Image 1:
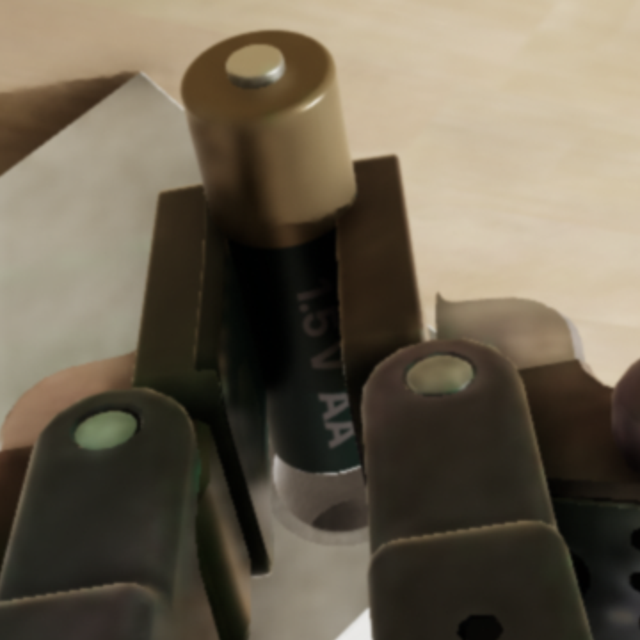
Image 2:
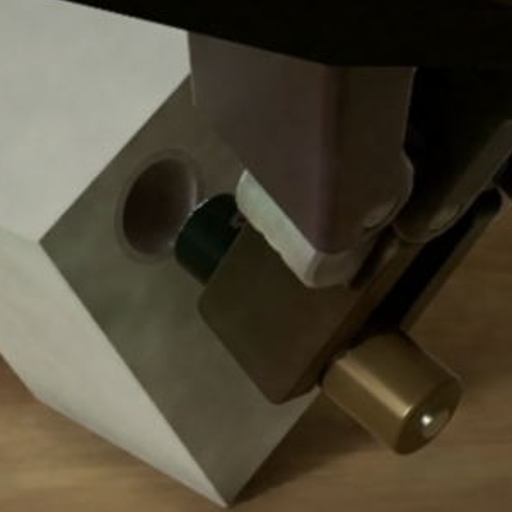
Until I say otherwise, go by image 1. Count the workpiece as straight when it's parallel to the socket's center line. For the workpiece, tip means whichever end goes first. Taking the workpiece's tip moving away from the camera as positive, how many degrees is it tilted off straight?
-17°
